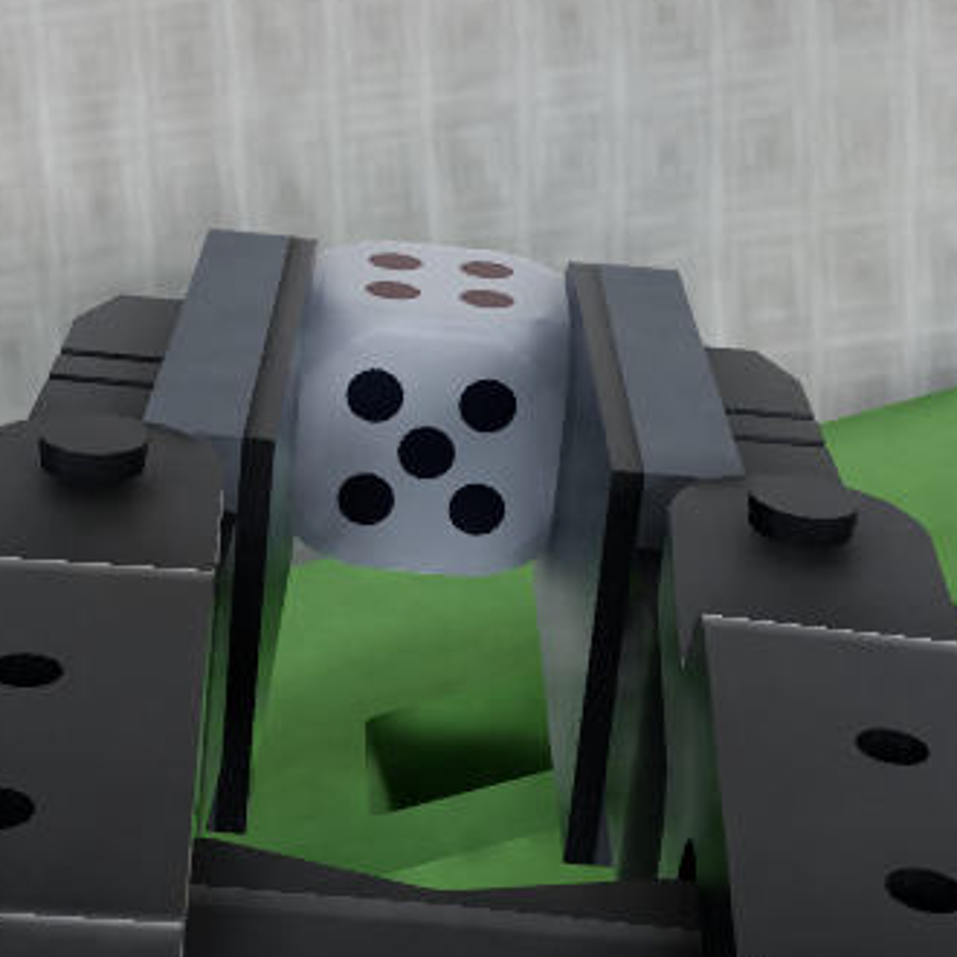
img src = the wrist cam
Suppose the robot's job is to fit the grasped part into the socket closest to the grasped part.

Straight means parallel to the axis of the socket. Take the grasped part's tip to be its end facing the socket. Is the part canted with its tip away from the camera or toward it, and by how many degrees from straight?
Tip away from the camera, 7°

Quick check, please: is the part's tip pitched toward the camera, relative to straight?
No

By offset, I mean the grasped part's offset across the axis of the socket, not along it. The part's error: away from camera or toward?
Toward the camera.

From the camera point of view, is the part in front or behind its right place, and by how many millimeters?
In front, 3.6 mm

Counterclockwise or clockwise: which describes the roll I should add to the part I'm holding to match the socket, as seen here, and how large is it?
Counterclockwise, 4°.

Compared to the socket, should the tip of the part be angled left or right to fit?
Right.

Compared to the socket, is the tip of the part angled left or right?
Left.

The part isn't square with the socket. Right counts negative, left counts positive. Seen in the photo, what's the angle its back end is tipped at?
-20°

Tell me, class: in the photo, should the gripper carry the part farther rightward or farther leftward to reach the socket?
It should carry it farther rightward.

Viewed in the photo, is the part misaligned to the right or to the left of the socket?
Left
